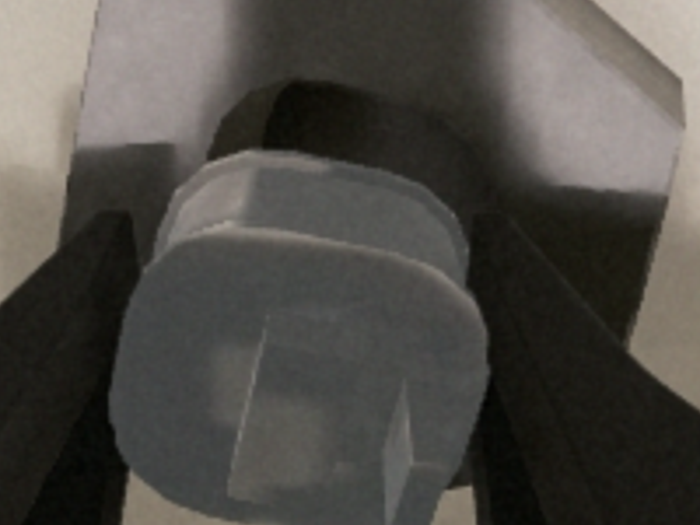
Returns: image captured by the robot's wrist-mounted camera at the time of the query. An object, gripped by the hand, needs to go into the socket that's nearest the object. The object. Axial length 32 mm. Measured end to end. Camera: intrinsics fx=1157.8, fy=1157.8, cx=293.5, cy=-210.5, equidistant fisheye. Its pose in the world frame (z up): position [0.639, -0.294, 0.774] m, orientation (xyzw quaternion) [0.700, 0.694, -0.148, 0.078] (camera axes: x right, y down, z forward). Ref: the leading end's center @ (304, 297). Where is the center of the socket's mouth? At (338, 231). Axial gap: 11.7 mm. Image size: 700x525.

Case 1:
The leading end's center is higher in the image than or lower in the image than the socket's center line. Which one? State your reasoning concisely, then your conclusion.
Leading end at (304, 297), socket at (338, 231)
Gap along the axis ≈ 11.7 mm
Pushed straight in, it lands at (337, 264)
Its miss has a component of 32.5 px down in the image
Scale that way ≈ 8.55 px/mm
Offset = 32.5 / 8.55 = 3.8 mm
Final answer: Lower

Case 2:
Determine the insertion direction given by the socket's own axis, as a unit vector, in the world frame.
[0.00, 0.00, -1.00]

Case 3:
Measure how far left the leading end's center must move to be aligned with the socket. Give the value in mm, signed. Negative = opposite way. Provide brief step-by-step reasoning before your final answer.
Leading end at (304, 297), socket at (338, 231)
Gap along the axis ≈ 11.7 mm
Pushed straight in, it lands at (337, 264)
Its miss has a component of 0.3 px left
Scale that way ≈ 8.83 px/mm
Offset = 0.3 / 8.83 = 0.0 mm
Final answer: 0.0

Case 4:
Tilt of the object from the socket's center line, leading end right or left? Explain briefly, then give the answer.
Leading end at (304, 297)
30 mm back along its center line: (290, 465)
If it were straight, that would be at (184, 412)
The difference has a component of 99.7 px right
At about 12.32 px/mm, that's 99.7 / 12.32 = 8.1 mm
Its back end leans asin(8.1 / 30) = 16° that way, so its leading end points left
Final answer: Left

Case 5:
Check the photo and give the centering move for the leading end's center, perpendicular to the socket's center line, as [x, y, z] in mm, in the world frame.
[-3.8, 0.0, 0.0]

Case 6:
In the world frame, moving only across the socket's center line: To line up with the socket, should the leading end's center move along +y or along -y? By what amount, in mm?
0.0 mm

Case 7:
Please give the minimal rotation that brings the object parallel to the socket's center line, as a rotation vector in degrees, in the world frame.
[16, -8, 0]

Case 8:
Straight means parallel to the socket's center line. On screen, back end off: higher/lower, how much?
Lower, 8°

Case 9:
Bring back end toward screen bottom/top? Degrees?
Toward screen top, 8°
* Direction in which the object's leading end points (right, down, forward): [0.05, -0.03, 1.00]
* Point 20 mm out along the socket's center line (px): (277, 286)
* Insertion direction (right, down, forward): [0.32, 0.10, 0.94]
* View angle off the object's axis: 27 deg
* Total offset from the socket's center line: 3.8 mm
